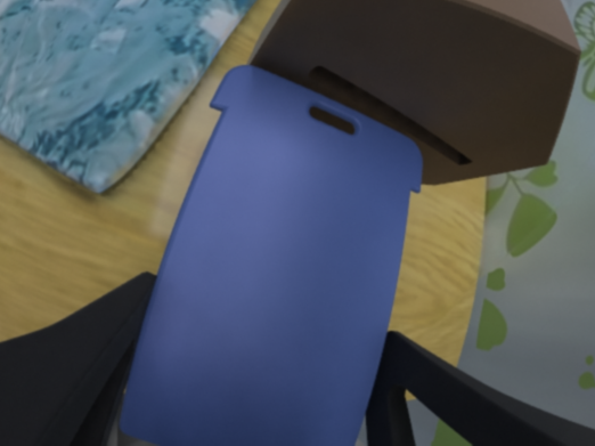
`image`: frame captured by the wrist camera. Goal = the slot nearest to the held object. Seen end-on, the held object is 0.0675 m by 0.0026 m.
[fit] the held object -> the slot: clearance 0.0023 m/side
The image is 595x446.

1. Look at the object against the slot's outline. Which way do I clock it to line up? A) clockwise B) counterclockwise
A
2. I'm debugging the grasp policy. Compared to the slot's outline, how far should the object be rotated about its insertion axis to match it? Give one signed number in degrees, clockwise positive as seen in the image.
8°
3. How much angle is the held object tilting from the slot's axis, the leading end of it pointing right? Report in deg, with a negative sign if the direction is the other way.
-1
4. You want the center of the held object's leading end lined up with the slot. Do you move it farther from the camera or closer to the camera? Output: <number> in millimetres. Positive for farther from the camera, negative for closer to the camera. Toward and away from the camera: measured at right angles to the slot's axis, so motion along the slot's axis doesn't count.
8
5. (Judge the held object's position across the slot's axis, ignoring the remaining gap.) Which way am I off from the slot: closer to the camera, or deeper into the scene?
Closer to the camera.
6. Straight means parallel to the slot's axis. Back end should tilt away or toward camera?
away
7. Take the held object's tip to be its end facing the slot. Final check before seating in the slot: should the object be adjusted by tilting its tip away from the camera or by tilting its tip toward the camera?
It should be adjusted by tilting its tip 7° toward the camera.
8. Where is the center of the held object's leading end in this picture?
(336, 103)
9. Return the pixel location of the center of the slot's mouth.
(405, 123)
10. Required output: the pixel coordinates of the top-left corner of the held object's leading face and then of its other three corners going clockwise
(248, 62), (414, 139), (410, 142), (247, 67)
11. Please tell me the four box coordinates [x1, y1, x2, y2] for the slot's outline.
[305, 64, 474, 165]
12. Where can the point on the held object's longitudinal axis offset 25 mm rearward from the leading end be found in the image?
(318, 175)
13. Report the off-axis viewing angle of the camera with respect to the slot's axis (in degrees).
60
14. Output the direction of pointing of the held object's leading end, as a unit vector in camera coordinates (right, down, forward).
[0.25, -0.88, 0.41]
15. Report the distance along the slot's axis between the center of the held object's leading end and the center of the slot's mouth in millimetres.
2 mm
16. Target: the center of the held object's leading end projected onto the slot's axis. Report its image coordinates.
(404, 129)
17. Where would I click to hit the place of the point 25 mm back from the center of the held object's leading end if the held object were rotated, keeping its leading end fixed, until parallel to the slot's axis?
(317, 179)
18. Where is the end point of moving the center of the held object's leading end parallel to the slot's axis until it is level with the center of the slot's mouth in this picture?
(338, 97)
